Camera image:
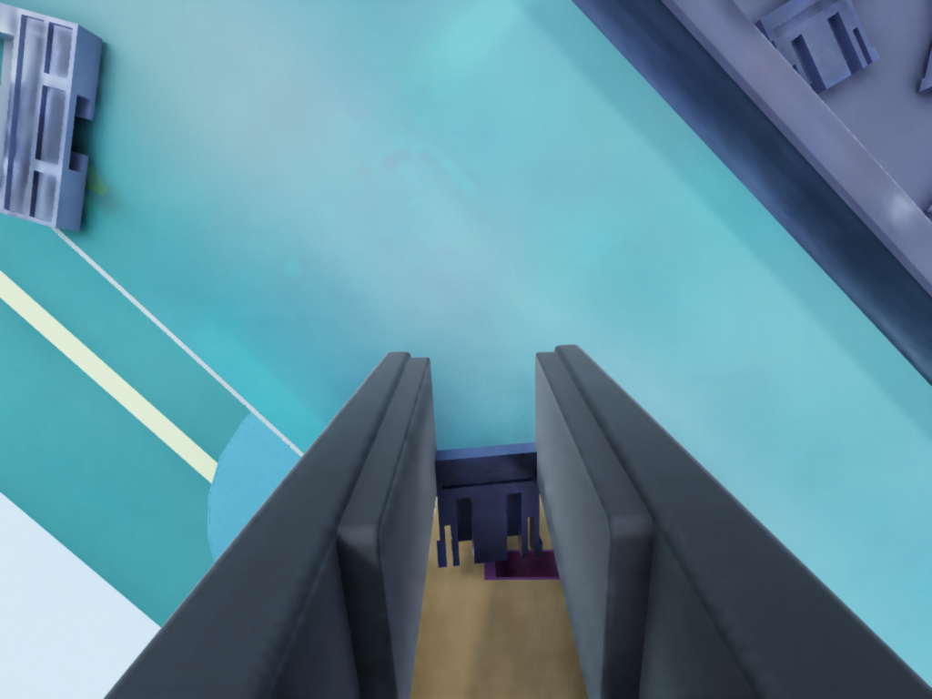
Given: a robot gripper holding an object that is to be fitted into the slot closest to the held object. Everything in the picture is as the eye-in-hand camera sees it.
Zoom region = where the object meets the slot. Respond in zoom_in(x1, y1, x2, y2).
zoom_in(190, 169, 720, 699)
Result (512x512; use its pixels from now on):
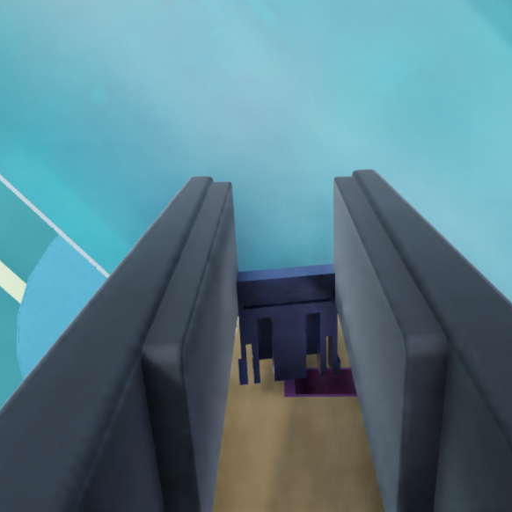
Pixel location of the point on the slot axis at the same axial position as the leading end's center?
[353, 361]
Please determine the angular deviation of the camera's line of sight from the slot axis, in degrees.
56
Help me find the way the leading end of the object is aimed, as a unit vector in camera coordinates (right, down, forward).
[0.04, 0.96, 0.27]
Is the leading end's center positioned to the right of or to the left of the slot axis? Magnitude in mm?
12.0 mm left
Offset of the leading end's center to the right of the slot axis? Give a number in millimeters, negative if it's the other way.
-12.0
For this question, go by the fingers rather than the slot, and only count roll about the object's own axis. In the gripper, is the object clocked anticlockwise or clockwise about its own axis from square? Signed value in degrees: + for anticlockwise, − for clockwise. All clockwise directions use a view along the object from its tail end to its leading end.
+7
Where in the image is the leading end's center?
[289, 372]
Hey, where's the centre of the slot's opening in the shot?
[353, 381]
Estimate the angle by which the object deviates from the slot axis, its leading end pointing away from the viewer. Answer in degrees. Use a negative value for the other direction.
+7
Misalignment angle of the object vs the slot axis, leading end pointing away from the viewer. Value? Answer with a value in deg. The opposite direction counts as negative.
+7
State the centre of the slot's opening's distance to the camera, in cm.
9.3 cm
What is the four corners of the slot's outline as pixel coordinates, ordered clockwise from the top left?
[294, 369], [406, 368], [418, 393], [295, 394]
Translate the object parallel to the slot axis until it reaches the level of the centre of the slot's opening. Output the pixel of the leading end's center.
[289, 393]
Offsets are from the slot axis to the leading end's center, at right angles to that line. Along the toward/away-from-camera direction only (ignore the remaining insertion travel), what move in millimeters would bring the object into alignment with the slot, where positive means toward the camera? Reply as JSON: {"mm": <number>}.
{"mm": -4.4}
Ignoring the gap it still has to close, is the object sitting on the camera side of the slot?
Yes
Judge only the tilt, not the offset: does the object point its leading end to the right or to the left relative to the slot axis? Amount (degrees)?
0°
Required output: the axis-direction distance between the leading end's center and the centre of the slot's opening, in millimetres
4.1
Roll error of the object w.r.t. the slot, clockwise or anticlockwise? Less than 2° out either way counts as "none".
anticlockwise
